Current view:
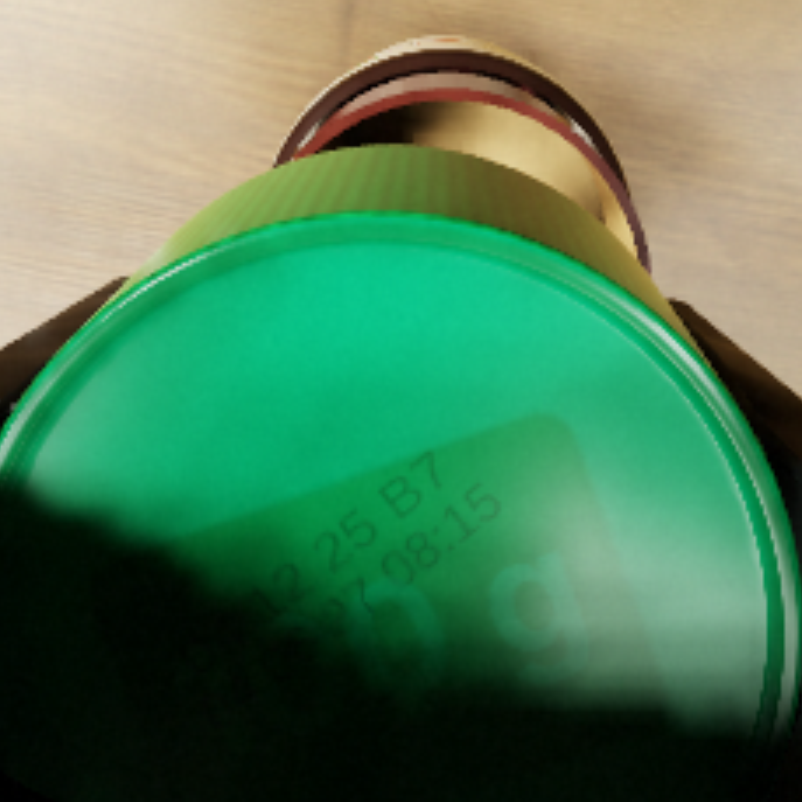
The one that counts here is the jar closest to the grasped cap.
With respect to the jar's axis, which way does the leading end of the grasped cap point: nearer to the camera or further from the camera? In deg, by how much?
0°

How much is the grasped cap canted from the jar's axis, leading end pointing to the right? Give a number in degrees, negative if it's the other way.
0

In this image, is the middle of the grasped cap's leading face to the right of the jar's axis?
no

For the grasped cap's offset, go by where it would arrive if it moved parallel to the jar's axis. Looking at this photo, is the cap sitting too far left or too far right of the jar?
It's sitting too far left.

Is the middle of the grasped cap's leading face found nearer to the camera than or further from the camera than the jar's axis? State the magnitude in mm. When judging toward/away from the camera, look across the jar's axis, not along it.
further, 7.4 mm

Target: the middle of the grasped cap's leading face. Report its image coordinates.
(394, 452)

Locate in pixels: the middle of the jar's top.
(447, 292)

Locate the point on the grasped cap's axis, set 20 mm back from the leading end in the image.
(380, 599)

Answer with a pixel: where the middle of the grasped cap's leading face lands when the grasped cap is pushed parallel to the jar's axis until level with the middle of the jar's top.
(405, 341)

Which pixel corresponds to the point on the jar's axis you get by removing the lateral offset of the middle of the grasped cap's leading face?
(449, 388)
